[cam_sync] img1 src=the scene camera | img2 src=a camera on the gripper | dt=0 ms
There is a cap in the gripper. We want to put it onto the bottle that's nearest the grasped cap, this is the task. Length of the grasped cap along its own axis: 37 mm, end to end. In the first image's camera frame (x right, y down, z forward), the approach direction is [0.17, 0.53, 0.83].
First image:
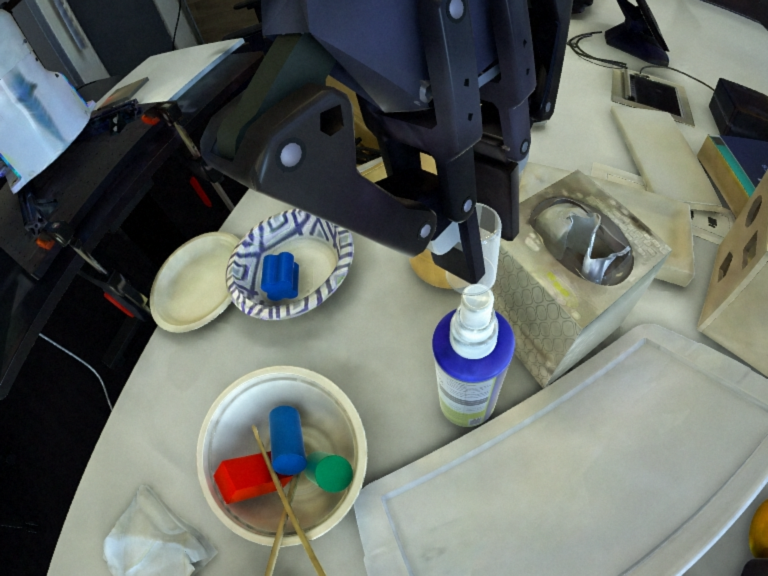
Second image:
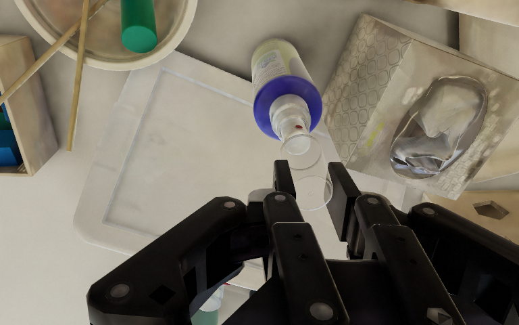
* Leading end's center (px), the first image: (470, 273)
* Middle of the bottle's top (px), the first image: (477, 296)
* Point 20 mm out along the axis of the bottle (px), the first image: (478, 273)
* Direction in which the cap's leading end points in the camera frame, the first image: [0.15, 0.50, 0.85]
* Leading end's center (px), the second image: (300, 152)
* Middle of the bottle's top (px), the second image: (297, 143)
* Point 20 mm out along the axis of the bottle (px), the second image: (302, 160)
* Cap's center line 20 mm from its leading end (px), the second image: (305, 173)
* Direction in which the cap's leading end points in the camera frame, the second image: [-0.02, -0.53, 0.85]
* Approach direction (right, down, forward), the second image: [-0.03, -0.50, 0.86]
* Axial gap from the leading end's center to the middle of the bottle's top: 17.9 mm
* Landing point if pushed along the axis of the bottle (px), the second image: (296, 138)
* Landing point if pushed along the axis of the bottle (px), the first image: (470, 294)
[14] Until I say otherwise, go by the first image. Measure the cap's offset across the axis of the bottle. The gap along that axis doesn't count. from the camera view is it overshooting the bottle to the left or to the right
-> to the left
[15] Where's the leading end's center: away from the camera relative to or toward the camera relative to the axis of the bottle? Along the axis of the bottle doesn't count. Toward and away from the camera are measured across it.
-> Away
